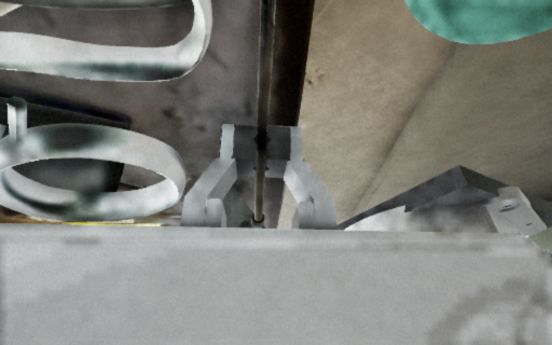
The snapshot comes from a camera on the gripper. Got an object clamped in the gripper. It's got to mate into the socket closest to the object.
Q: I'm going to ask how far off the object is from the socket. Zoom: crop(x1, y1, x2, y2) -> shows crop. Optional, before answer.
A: crop(190, 170, 300, 280)
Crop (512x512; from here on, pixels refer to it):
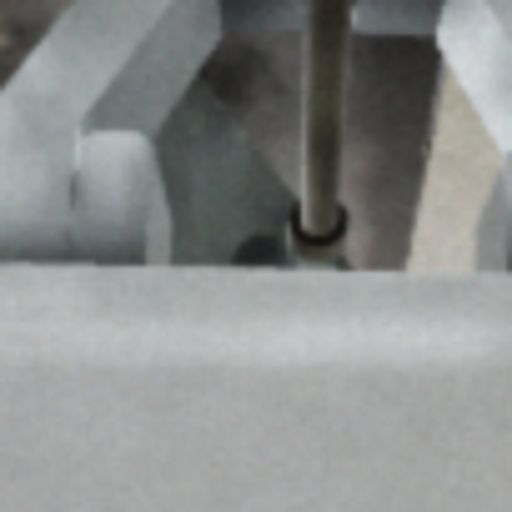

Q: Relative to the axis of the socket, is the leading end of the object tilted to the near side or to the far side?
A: Near side

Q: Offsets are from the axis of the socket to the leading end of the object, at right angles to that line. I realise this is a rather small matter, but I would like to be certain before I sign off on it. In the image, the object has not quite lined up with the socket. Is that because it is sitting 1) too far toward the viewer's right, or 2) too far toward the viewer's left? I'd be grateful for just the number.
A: 1

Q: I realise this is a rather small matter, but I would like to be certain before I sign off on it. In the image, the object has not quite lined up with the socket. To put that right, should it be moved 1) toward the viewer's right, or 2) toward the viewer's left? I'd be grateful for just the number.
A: 2

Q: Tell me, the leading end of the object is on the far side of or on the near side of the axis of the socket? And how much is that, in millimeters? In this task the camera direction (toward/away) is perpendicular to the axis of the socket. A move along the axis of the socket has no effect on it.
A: Far side, 3.4 mm

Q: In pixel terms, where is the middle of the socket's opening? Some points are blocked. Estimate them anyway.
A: (264, 265)

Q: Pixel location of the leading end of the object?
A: (318, 236)

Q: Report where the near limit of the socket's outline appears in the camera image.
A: (263, 297)

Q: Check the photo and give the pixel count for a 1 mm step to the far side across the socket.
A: 7.3

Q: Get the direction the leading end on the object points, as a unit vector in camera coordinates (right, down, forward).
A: [-0.07, 0.62, 0.78]

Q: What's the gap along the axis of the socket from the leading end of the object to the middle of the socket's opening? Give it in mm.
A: 2.1 mm

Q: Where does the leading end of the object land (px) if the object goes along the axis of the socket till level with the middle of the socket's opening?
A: (317, 242)
